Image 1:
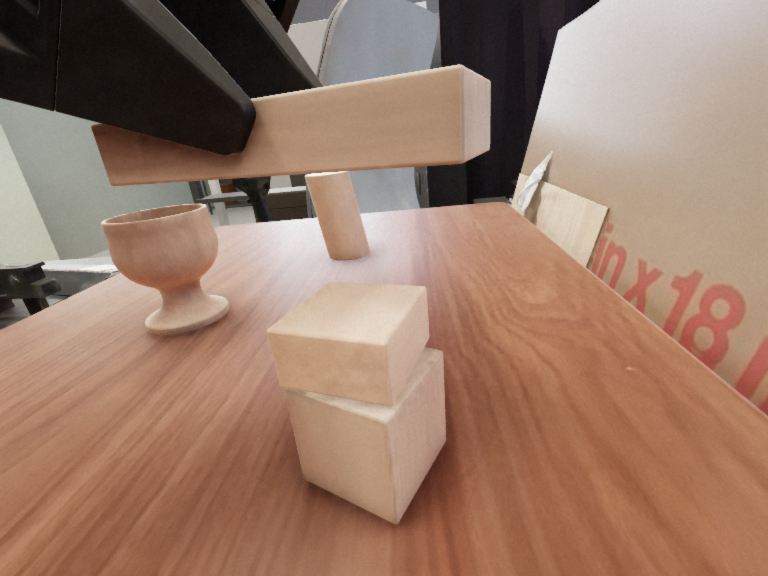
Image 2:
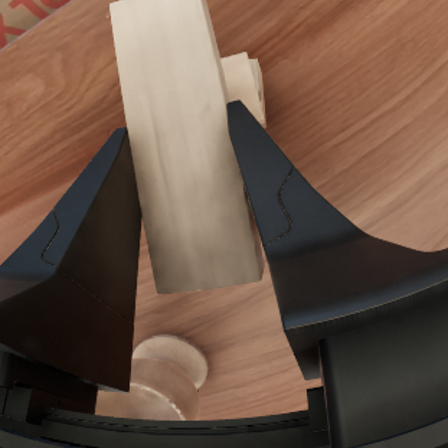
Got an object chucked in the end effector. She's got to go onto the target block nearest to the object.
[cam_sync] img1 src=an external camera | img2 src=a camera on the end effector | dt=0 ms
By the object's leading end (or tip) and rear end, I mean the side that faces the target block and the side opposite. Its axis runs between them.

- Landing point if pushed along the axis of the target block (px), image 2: (207, 139)
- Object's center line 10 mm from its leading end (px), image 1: (281, 124)
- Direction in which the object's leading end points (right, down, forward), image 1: [0.09, 0.92, 0.37]
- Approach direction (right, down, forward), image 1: [0.10, 0.92, 0.37]
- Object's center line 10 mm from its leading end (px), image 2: (182, 134)
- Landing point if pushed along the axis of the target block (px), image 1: (311, 288)
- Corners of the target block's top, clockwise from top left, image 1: (261, 329), (329, 279), (429, 285), (385, 344)
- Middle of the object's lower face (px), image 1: (289, 169)
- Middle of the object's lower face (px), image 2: (190, 136)
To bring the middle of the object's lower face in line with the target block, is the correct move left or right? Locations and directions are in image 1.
Right
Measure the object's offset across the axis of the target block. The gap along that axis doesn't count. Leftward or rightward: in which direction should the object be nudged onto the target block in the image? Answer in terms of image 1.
Rightward
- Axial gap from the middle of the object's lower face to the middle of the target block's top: 31 mm
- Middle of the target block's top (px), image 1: (351, 305)
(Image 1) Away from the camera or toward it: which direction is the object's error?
Away from the camera.
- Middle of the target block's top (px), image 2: (219, 94)
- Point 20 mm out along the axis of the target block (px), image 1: (339, 221)
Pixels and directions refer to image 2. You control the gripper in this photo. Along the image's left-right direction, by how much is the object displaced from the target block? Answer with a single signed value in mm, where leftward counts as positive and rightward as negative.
+5 mm
